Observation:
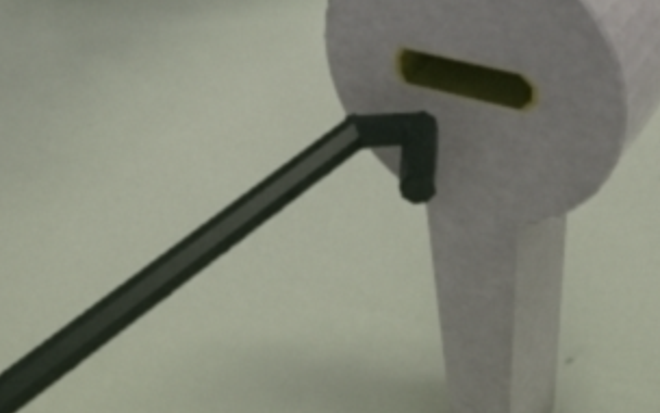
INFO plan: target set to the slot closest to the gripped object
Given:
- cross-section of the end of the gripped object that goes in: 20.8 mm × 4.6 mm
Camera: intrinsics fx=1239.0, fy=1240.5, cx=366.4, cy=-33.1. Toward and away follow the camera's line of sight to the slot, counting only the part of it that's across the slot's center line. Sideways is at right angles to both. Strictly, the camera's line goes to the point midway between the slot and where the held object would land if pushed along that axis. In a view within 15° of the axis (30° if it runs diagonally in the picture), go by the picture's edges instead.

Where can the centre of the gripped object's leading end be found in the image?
(431, 119)
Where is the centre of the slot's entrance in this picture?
(464, 79)
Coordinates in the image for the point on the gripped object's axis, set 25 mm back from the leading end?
(300, 222)
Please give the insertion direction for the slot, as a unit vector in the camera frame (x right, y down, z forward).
[0.52, -0.38, 0.77]
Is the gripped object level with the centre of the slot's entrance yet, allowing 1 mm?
no
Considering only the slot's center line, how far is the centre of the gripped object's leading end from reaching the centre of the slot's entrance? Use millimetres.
15.3 mm
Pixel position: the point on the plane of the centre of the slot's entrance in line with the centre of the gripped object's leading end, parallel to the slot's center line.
(481, 71)
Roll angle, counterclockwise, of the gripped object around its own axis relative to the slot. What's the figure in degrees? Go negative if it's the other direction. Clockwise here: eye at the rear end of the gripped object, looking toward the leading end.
+5.0
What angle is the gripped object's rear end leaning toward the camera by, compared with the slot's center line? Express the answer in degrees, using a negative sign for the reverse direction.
-16.0
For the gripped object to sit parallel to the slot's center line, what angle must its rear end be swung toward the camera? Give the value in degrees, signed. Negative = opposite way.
+16.0
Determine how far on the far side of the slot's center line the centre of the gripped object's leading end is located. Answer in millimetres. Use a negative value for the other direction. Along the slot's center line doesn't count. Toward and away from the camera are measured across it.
-3.4
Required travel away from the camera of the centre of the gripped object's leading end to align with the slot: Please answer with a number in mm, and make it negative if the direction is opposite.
+3.4
